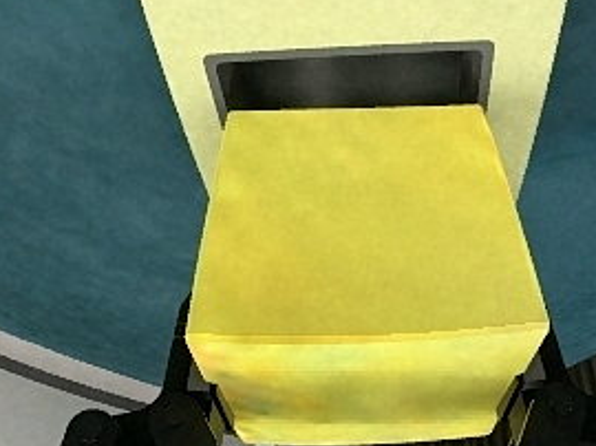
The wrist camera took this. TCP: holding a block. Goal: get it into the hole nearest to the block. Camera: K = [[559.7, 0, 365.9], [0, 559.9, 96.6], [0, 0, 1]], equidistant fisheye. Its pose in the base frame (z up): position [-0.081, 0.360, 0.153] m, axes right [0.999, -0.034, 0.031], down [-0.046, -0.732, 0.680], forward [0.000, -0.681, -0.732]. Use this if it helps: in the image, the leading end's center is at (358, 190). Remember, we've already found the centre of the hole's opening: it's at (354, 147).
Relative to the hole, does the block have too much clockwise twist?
Yes.
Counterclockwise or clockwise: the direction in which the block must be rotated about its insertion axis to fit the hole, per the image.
counterclockwise
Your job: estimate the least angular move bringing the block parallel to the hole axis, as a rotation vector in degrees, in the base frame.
[4, -1, 0]
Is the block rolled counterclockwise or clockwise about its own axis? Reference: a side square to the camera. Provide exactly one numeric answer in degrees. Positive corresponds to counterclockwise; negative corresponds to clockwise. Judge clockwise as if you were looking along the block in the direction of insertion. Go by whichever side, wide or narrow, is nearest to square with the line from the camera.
-1
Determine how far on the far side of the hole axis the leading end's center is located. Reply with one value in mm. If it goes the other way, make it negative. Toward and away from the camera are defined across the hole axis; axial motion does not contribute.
12
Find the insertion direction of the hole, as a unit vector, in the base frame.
[0.00, 0.00, -1.00]
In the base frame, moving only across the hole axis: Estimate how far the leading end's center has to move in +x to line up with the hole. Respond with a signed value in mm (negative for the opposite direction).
0
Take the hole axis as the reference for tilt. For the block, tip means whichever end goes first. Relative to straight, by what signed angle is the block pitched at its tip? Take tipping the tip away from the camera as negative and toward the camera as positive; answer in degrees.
-4°
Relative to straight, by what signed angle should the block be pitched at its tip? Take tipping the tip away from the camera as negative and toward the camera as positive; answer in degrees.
+4°
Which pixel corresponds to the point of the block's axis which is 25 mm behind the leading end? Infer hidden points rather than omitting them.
(360, 255)
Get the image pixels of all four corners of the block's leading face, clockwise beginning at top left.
(228, 106), (484, 101), (455, 250), (260, 255)
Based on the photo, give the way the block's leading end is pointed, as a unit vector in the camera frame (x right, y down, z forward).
[-0.04, -0.62, 0.78]
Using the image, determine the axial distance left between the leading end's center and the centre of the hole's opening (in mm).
7
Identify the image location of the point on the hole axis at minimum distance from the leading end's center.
(355, 166)
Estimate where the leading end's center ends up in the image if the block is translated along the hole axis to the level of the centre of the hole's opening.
(357, 171)
